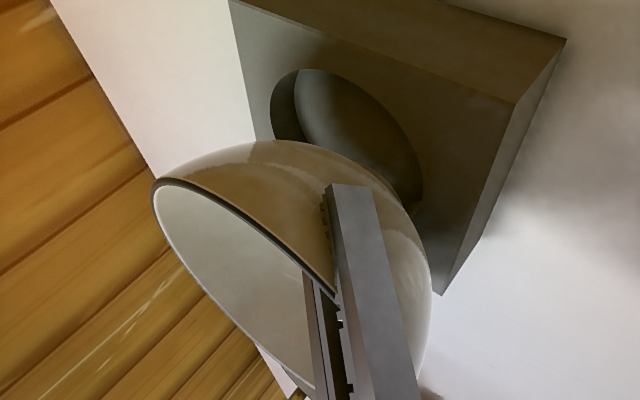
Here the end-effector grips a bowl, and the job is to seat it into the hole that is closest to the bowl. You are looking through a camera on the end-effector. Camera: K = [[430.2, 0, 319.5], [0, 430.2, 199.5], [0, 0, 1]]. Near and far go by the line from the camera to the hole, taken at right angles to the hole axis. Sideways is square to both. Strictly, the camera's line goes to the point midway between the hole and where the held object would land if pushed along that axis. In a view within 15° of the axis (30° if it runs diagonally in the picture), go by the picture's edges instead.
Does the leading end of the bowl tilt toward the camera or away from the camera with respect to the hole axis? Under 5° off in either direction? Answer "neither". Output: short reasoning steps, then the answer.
If it were straight, the bowl would be seen about 57° from end-on
It's seen about 57° from end-on
Its tail end leans 57 - 57 = 0°
Answer: neither
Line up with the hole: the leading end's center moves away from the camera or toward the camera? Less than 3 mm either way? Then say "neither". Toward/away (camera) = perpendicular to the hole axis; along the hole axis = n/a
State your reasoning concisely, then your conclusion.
Leading end at (363, 197), hole at (339, 156)
Gap along the axis ≈ 2.6 mm
Pushed straight in, it lands at (367, 194)
Its miss has a component of 7.4 px away from the camera
Scale that way ≈ 1.33 px/mm
Offset = 7.4 / 1.33 = 5.6 mm
Answer: Toward
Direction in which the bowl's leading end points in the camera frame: [0.62, -0.62, 0.49]
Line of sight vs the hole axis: 55°
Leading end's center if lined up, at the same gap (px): (335, 159)
